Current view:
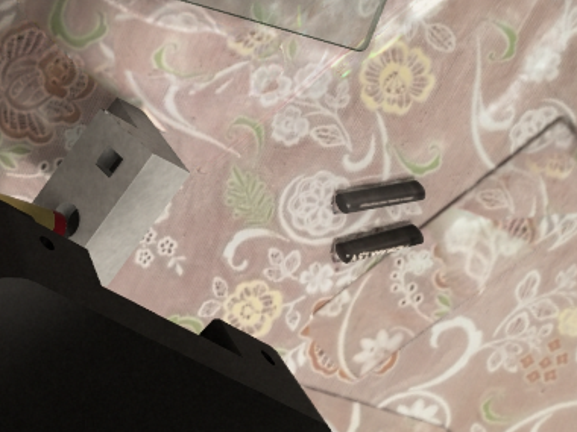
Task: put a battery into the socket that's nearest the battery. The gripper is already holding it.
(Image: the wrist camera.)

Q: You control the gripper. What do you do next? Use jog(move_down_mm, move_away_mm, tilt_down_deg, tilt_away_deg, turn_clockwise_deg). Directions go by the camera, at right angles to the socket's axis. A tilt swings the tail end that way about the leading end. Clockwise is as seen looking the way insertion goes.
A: jog(-3.1, 0.1, 1, -8, 0)
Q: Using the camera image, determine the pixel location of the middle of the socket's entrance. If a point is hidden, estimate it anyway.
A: (65, 220)
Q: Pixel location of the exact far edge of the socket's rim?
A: (52, 216)
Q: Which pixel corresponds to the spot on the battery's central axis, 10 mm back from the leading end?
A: (40, 221)
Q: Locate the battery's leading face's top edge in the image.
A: (62, 214)
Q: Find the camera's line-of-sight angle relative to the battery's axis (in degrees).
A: 45
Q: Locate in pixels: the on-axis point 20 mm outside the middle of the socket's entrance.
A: (32, 210)
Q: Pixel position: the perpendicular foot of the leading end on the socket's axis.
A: (61, 218)
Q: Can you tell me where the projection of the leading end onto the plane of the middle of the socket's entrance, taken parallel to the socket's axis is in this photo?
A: (64, 228)
